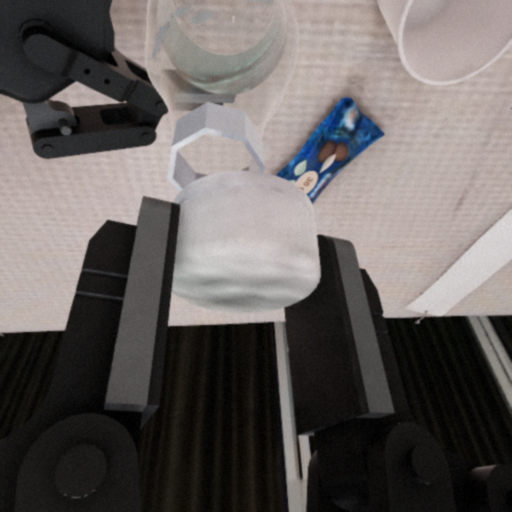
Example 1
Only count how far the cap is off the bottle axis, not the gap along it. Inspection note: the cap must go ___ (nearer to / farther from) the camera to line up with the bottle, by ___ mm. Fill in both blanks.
Farther from, 3.3 mm
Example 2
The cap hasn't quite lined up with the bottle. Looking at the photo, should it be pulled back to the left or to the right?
It should be pulled back to the left.
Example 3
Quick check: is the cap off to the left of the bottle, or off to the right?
It's off to the right.
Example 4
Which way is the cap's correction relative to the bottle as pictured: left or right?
Left
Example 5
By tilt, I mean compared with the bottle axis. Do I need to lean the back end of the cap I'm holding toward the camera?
Yes.
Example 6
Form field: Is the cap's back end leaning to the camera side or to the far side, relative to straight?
The back end leans 13° to the far side.
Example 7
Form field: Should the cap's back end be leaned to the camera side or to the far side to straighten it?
The back end should be leaned 13° to the camera side.
